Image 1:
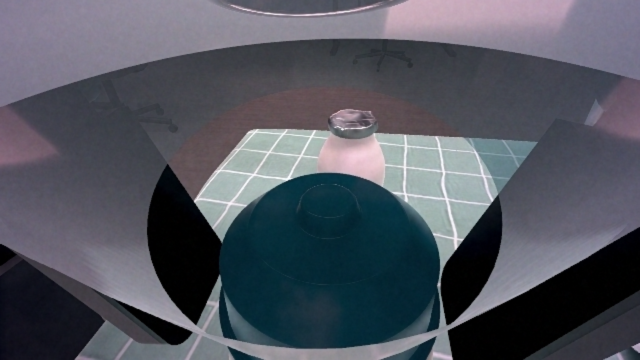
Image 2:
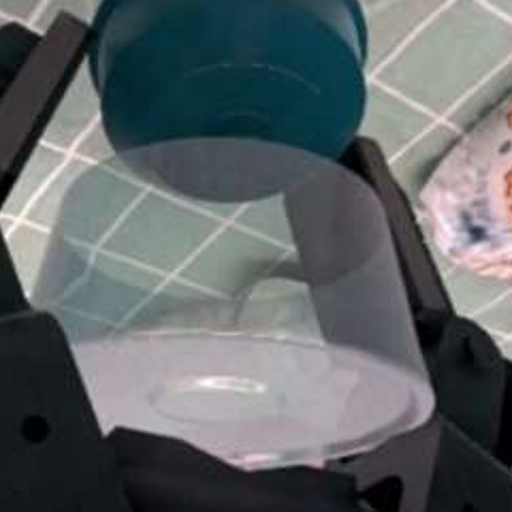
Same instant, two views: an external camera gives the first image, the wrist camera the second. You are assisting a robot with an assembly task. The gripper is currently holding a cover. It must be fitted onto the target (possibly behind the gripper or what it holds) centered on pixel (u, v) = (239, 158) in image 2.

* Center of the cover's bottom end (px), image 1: (322, 175)
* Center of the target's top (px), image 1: (327, 198)
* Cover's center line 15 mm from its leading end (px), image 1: (318, 79)
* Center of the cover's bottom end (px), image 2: (222, 232)
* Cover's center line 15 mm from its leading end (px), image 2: (219, 330)
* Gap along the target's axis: 9.7 mm
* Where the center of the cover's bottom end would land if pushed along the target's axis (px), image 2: (218, 185)
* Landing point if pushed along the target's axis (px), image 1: (323, 223)
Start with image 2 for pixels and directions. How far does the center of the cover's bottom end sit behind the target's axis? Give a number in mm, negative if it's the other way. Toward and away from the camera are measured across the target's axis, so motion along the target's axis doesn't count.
5.4
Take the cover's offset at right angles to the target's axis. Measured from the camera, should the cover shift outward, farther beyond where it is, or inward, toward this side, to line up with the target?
Inward
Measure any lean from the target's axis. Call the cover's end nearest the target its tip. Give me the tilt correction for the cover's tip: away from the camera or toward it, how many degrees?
Away from the camera, 10.8°
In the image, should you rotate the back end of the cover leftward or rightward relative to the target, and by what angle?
Rightward, 5.5°
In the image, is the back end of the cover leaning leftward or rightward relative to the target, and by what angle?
Leftward, 5.5°
